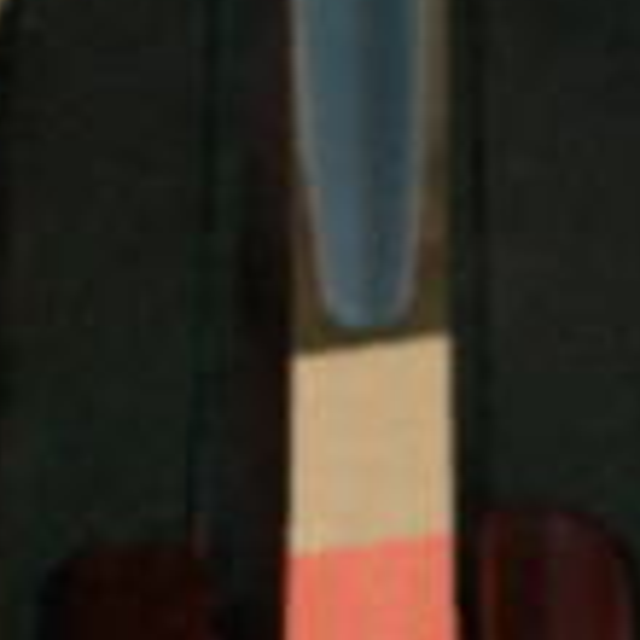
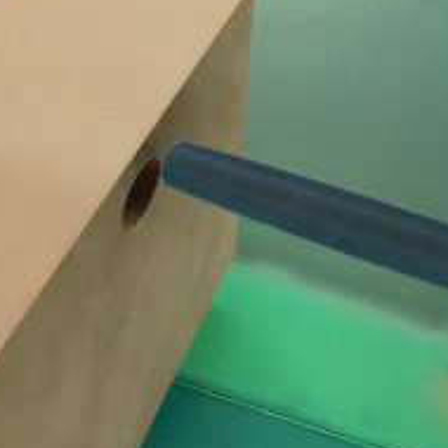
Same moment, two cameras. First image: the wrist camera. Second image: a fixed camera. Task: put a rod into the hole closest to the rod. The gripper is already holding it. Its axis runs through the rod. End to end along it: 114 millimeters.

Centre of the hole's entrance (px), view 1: [368, 220]
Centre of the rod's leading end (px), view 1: [366, 298]
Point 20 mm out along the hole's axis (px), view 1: [374, 51]
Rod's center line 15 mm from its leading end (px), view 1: [363, 169]
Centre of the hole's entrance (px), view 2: [141, 193]
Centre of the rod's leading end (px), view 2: [167, 160]
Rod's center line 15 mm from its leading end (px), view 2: [299, 204]
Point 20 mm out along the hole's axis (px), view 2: [309, 252]
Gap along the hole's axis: 2.7 mm
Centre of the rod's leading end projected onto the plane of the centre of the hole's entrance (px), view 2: [144, 152]
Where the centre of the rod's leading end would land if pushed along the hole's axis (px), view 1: [366, 318]
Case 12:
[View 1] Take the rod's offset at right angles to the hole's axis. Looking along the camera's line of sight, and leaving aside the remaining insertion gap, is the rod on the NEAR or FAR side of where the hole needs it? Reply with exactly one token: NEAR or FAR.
NEAR
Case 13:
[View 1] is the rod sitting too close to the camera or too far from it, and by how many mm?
too close to the camera, 6.5 mm
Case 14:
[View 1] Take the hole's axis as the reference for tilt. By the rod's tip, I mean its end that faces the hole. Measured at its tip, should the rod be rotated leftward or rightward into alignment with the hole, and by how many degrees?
Leftward, 2°
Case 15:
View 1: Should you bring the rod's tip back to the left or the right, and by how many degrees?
The left, 2°
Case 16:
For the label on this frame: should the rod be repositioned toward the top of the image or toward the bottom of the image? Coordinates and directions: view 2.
Bottom
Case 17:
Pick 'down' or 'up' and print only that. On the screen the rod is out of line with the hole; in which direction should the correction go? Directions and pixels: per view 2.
down
